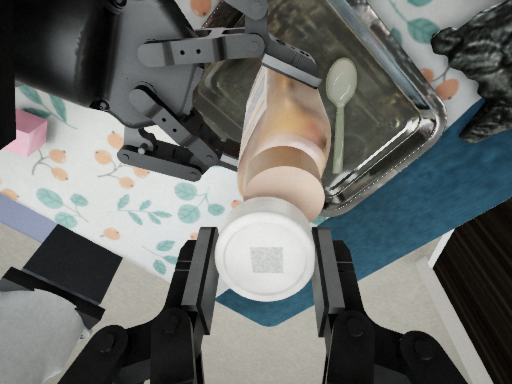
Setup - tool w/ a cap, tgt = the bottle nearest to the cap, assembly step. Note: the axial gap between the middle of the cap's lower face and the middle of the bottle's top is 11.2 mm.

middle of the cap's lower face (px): (266, 239)
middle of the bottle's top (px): (283, 200)
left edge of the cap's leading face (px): (220, 239)
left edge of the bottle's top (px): (242, 201)
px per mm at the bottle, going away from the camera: 1.7
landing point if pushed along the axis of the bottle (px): (266, 222)
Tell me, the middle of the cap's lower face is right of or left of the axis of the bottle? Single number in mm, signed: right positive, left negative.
-8.4
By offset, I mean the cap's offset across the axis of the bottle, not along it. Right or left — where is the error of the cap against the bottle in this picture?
Left
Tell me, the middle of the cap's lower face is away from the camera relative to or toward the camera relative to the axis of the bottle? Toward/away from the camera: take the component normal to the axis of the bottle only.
away
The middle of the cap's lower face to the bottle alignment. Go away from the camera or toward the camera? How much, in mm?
toward, 12.9 mm
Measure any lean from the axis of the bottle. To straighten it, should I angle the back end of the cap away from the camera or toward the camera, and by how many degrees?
Away from the camera, 17 degrees
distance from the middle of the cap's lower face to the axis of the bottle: 15.4 mm
